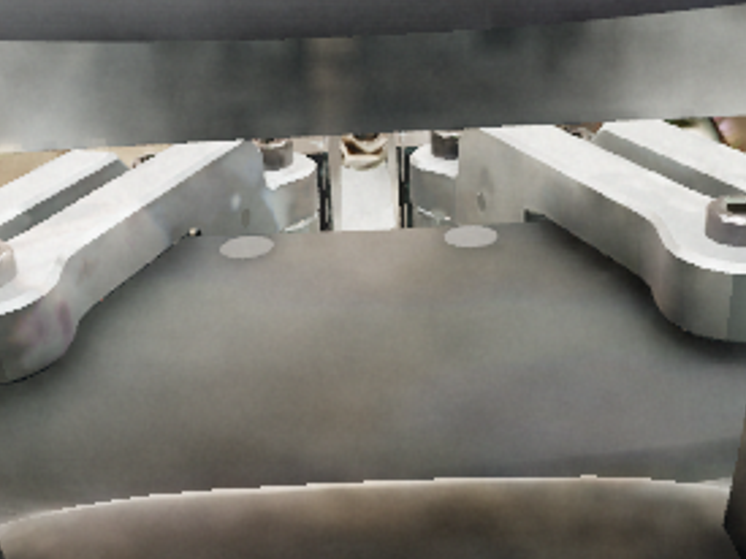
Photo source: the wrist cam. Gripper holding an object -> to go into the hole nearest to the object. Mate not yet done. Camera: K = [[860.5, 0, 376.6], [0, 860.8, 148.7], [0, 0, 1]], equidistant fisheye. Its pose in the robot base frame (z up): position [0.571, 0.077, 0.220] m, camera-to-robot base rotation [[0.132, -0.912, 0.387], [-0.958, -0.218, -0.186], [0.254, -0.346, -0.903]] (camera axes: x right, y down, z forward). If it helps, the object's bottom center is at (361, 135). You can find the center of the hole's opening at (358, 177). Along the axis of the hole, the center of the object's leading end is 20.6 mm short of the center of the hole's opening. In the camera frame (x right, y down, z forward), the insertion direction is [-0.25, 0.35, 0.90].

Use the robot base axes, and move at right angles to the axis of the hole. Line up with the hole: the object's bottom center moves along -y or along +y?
-y

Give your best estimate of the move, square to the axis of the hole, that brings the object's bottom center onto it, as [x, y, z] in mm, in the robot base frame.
[-1.0, -4.6, 0.0]

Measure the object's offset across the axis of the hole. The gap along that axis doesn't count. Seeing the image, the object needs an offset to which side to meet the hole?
The right

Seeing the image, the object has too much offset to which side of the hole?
The left

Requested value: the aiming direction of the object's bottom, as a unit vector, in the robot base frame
[0.25, -0.13, -0.96]

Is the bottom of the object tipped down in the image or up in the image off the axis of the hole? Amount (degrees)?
Up, 13.3°

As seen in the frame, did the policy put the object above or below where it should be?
Above

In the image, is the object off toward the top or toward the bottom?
Top
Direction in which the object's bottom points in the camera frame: [-0.09, 0.13, 0.99]
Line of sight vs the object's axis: 9.4°
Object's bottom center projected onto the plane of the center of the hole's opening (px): (339, 169)
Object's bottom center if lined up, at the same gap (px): (382, 144)
